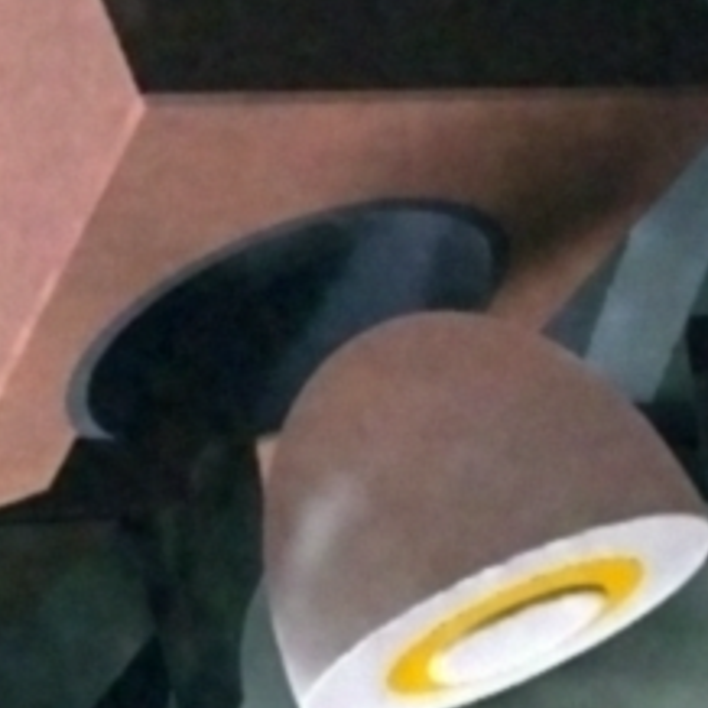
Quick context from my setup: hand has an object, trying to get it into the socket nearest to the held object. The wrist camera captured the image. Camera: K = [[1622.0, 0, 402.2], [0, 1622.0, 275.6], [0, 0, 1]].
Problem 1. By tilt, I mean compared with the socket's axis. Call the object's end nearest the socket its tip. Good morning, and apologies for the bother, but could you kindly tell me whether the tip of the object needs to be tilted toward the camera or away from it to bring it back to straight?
Toward
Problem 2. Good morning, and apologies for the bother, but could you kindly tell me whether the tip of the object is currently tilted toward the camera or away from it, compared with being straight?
Away
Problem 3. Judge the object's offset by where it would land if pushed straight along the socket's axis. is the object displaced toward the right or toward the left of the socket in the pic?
toward the right
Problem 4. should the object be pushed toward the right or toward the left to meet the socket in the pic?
toward the left
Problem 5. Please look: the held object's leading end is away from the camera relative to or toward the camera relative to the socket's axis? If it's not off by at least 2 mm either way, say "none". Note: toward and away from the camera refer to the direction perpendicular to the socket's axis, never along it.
none
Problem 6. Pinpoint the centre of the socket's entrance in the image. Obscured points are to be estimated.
(295,338)
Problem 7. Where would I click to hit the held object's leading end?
(381,340)
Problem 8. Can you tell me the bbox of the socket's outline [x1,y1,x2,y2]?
[86, 210, 491, 448]
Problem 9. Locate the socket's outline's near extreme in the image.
(249,246)
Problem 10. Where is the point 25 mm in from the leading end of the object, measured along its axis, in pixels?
(493,587)
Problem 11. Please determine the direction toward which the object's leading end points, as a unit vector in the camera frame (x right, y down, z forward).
[-0.38, -0.81, 0.45]
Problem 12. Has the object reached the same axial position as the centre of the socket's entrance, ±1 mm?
No
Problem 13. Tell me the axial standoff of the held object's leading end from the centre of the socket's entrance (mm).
3.6 mm
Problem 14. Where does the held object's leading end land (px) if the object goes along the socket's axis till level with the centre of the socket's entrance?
(366,307)
